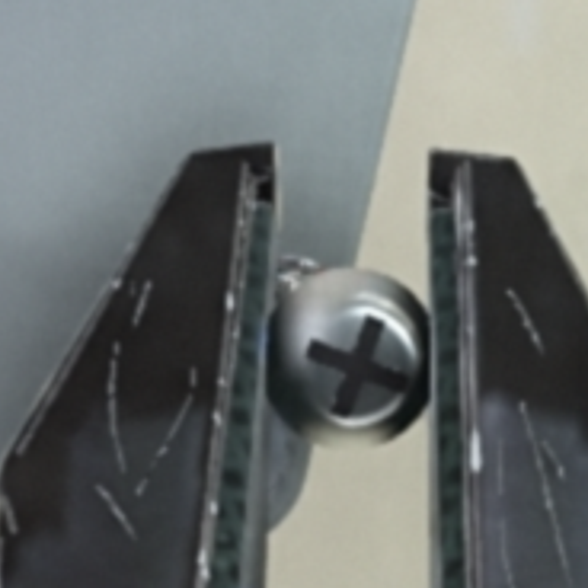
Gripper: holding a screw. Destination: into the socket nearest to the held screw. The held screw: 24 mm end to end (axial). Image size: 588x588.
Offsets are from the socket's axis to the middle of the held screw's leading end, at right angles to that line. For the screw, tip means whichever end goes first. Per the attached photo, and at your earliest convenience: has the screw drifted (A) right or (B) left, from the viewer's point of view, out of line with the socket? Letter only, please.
A
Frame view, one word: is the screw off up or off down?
up
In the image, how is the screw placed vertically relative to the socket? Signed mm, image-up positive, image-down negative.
+7.4 mm
